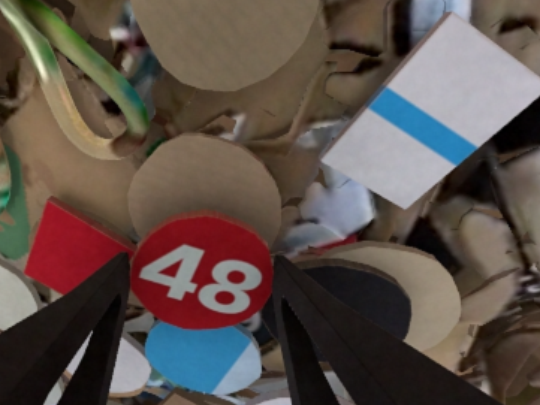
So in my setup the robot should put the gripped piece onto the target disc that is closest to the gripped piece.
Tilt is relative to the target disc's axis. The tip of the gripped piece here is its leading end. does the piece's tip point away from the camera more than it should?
yes
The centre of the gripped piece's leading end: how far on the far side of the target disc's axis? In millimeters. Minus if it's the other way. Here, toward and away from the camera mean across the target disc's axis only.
21.7
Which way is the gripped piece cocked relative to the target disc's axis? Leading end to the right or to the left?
Left
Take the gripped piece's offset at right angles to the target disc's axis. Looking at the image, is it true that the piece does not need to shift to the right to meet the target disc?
Yes
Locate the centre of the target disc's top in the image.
(203, 213)
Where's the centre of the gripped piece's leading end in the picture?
(200, 272)
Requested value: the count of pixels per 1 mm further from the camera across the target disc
2.2
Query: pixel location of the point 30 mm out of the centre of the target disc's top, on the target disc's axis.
(187, 265)
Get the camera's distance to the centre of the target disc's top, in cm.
11.7 cm
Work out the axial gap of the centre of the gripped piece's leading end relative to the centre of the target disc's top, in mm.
7.9
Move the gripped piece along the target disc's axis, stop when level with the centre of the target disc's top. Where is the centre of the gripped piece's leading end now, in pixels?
(203, 259)
